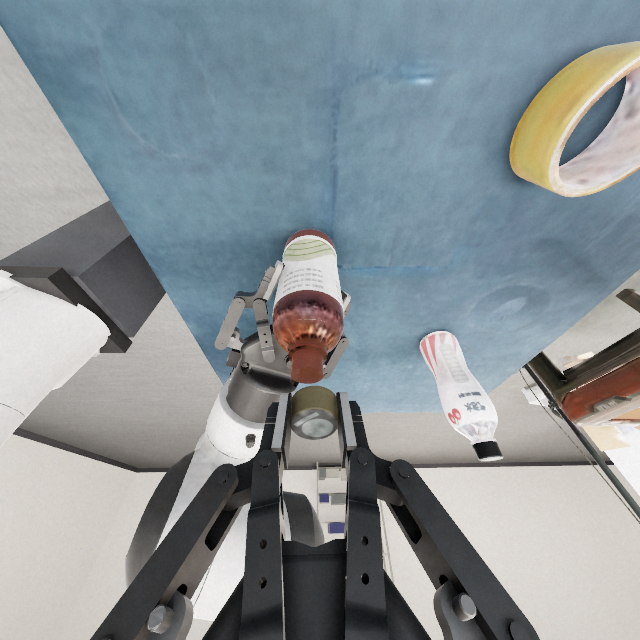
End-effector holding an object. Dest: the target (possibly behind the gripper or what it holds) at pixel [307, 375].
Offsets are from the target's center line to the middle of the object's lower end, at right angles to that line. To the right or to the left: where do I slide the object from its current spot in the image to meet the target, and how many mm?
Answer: To the left, 5 mm
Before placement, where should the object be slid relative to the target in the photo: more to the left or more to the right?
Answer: It should be slid more to the left.
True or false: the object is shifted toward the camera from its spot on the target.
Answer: True
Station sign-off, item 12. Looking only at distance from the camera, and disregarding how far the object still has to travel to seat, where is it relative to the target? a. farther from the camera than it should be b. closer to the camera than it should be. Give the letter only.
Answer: b
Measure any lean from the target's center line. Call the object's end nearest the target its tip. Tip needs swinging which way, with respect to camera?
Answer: Toward the camera.
